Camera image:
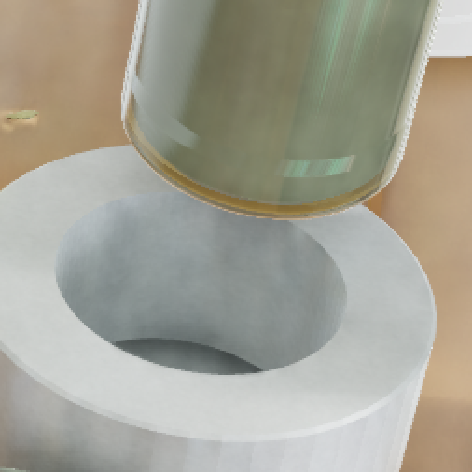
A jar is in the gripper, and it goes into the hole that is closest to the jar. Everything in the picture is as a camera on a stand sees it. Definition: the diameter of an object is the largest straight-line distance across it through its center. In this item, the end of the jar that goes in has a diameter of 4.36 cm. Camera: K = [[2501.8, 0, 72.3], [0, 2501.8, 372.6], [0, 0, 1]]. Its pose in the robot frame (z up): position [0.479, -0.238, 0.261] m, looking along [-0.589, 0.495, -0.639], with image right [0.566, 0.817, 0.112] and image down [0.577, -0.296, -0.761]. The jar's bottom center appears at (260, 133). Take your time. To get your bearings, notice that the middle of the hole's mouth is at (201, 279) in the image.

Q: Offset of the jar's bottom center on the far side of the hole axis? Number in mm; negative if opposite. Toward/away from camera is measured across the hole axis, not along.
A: 21
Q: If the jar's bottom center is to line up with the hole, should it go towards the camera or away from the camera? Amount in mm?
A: towards, 21 mm
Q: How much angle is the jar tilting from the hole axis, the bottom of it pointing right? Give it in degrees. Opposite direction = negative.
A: -1
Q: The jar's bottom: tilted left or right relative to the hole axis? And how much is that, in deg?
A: left, 1°
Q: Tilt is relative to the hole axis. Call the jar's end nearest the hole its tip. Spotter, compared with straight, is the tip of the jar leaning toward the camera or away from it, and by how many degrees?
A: Away from the camera, 4°
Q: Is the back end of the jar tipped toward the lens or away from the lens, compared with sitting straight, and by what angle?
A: Toward the lens, 4°
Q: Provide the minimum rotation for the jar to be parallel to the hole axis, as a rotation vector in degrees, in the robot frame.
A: [-2, -3, 0]
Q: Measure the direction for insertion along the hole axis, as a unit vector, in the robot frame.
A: [0.00, 0.00, -1.00]
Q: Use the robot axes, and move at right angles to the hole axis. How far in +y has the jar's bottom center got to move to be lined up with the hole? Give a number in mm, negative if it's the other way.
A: -18
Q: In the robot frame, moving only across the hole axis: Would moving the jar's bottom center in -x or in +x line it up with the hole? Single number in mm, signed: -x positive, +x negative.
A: -12
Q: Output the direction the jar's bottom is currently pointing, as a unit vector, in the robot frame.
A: [-0.06, 0.03, -1.00]
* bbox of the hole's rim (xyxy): [54, 191, 346, 374]
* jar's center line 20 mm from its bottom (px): (283, 27)
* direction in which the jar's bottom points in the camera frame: [-0.12, 0.72, 0.69]
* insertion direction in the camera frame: [-0.11, 0.76, 0.64]
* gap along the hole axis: 14 mm
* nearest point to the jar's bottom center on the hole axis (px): (214, 206)
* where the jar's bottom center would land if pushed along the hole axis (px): (246, 204)
